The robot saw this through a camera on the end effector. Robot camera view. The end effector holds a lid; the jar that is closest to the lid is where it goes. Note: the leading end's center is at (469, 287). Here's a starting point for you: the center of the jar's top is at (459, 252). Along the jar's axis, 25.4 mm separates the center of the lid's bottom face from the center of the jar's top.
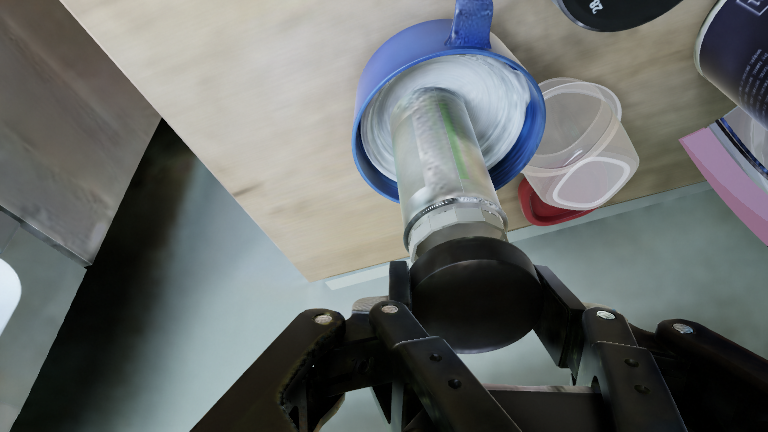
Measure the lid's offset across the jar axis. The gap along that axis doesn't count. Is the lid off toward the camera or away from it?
toward

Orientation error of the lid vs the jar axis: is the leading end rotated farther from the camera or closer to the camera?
Farther
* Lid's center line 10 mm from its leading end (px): (473, 307)
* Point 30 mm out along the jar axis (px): (474, 313)
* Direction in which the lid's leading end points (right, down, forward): [0.01, -0.58, 0.82]
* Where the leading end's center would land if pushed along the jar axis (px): (456, 236)
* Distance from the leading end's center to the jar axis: 12 mm
